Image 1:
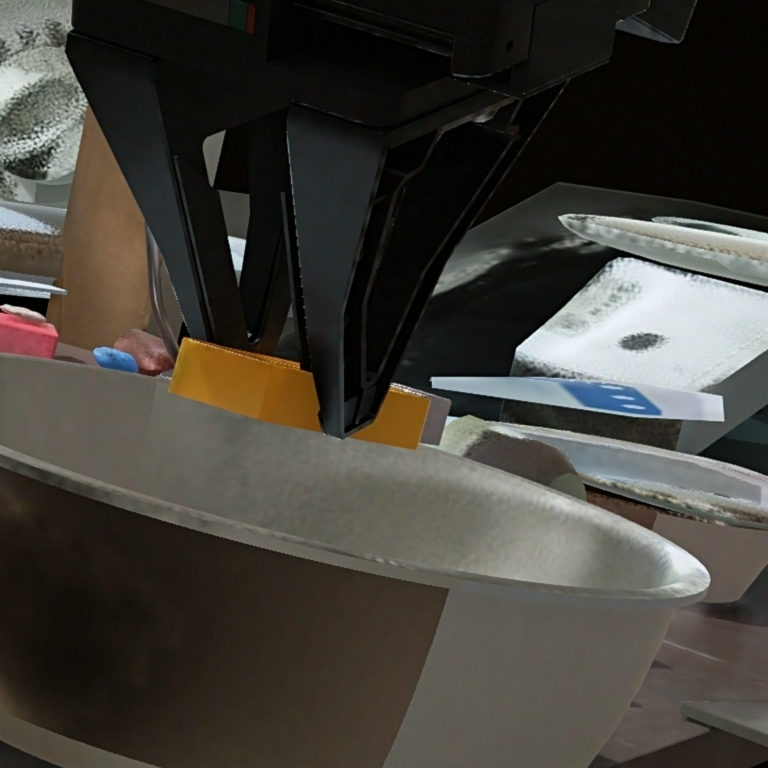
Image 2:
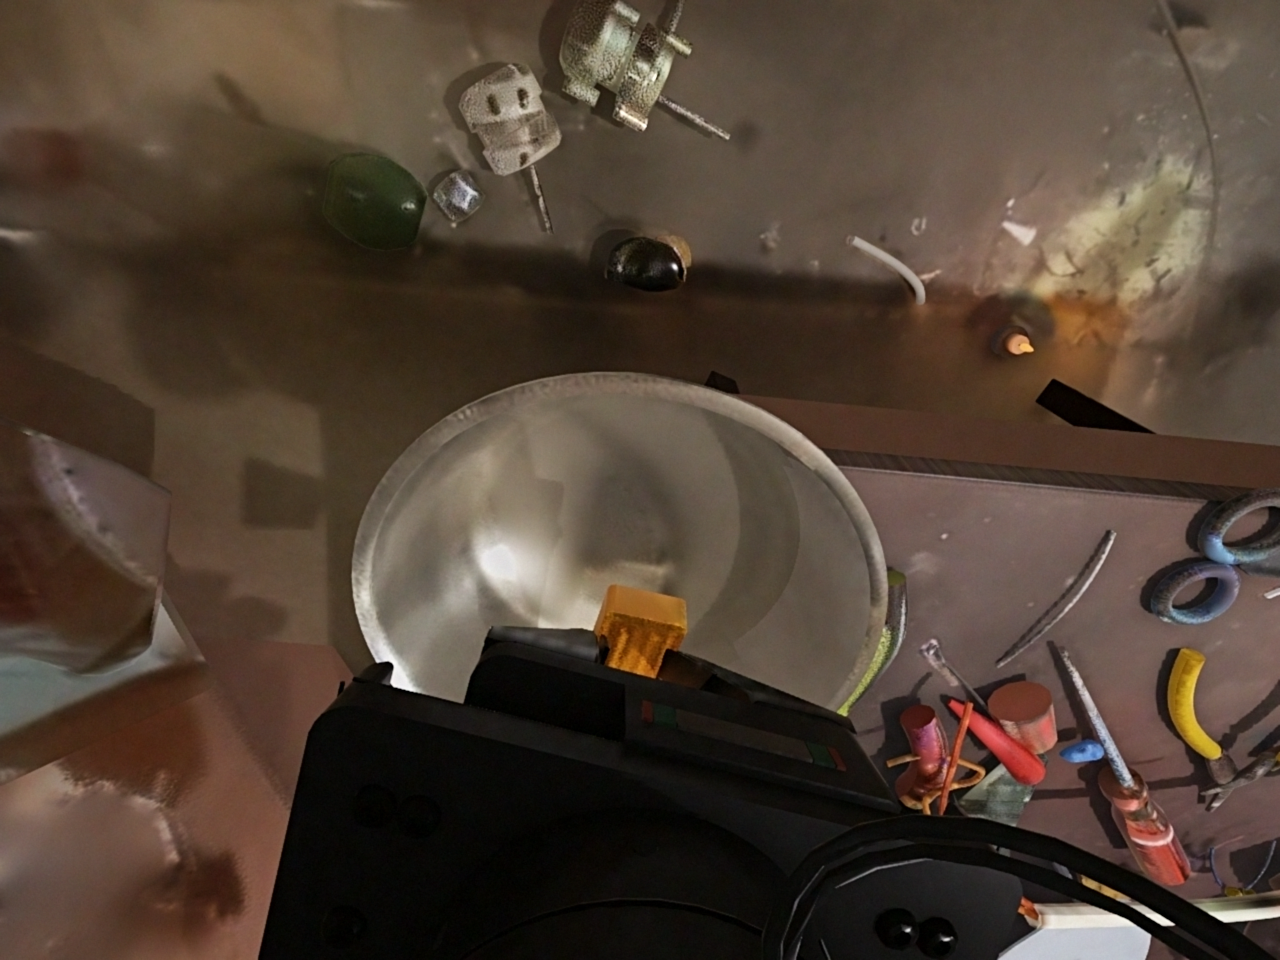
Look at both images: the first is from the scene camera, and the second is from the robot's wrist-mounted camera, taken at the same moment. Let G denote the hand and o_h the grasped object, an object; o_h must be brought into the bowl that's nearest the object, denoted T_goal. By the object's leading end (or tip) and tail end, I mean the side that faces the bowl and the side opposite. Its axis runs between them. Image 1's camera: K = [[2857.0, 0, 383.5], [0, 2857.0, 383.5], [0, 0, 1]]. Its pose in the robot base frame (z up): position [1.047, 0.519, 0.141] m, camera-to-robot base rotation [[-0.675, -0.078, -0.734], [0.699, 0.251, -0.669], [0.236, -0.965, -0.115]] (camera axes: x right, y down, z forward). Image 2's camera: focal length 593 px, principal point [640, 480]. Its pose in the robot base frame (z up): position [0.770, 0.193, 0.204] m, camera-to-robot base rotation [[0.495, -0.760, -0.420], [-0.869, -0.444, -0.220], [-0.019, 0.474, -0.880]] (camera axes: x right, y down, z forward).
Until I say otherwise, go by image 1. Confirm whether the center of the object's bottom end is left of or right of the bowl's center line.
right
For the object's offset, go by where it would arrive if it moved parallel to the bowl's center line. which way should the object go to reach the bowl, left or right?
left
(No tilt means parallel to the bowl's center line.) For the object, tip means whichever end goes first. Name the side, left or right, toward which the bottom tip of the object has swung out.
left
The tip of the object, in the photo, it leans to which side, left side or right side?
left
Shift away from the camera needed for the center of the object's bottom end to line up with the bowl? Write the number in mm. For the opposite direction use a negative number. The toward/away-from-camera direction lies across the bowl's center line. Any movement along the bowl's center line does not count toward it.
-15.4
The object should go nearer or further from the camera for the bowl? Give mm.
Nearer, 15.4 mm.
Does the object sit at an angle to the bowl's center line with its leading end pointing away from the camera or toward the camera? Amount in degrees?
toward, 5°
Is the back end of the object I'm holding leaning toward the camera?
No.
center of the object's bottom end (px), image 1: [321, 426]
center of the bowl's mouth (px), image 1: [285, 467]
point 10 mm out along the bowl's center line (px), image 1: [297, 417]
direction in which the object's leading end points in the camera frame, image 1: [-0.27, 0.96, 0.03]
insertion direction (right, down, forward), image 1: [-0.24, 0.96, 0.11]
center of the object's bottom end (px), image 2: [613, 678]
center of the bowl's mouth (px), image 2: [617, 625]
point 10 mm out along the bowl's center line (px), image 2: [615, 647]
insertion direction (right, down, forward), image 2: [0.02, -0.47, 0.88]
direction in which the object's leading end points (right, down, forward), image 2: [0.03, -0.55, 0.83]
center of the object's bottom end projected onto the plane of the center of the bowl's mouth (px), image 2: [614, 661]
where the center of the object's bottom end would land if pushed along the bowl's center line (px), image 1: [313, 462]
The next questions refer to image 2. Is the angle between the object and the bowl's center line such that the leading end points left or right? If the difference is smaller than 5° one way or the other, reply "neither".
neither
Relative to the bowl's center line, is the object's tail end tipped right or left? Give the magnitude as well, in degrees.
0°
